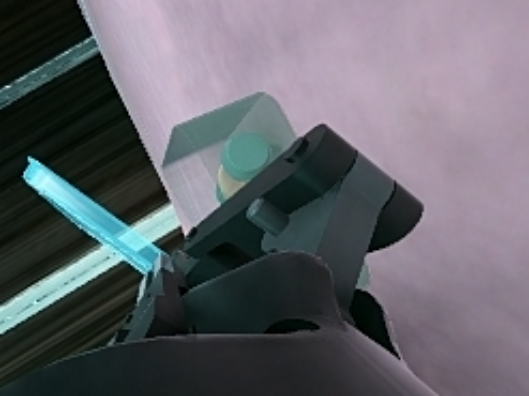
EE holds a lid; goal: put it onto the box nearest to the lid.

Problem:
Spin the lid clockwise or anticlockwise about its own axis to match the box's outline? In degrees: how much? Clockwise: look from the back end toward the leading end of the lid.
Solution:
Clockwise, 10°

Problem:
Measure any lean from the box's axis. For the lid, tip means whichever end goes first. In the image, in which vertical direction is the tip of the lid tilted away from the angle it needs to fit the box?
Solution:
Up

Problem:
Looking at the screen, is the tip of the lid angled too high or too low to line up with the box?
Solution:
Too high

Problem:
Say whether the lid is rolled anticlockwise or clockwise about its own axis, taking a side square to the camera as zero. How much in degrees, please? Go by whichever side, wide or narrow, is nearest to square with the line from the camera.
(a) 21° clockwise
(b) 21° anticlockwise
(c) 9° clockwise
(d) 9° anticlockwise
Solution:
d

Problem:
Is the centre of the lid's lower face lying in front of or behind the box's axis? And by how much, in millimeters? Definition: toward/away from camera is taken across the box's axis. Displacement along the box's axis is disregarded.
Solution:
Hard to tell from this view: somewhere between 7.0 mm in front and 17.0 mm behind. I'd look again from closer, or from another side.

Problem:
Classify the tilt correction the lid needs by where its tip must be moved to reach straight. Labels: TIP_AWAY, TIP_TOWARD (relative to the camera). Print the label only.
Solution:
TIP_TOWARD

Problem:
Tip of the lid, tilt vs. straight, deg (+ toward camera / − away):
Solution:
-2°

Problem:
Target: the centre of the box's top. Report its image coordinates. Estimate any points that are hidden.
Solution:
(221, 243)

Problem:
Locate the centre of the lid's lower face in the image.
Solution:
(142, 249)

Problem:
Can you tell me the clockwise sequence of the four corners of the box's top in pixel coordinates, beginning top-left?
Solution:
(177, 113), (317, 355), (247, 316), (160, 170)

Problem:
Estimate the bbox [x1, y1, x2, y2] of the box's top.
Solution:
[160, 113, 317, 355]

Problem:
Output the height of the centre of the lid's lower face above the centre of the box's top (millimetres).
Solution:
44.1 mm

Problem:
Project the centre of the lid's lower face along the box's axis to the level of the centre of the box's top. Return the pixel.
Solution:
(200, 213)

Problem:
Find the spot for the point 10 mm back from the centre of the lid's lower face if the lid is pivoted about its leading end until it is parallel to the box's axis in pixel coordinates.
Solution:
(129, 257)
